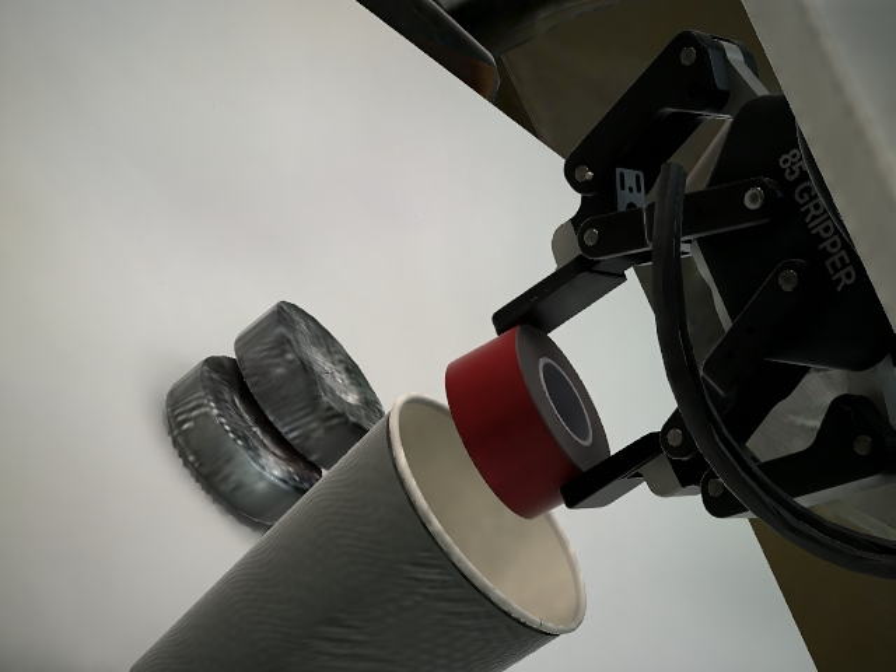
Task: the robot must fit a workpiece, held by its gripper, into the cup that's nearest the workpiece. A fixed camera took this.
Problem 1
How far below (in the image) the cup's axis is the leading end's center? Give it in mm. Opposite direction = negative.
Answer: -16
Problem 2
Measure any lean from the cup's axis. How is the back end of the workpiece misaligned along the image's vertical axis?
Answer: Tilted down
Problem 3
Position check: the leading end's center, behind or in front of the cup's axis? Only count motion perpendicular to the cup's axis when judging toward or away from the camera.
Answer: in front
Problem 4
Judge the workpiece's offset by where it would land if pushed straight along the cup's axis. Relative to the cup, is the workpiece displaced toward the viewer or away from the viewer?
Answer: Toward the viewer
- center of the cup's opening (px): (489, 511)
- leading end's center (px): (493, 439)
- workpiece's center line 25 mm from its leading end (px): (564, 401)
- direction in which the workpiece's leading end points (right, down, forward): [-0.83, 0.46, 0.31]
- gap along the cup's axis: 18 mm
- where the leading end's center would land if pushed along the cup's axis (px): (449, 474)
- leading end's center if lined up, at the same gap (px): (533, 476)
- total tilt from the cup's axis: 10.3°
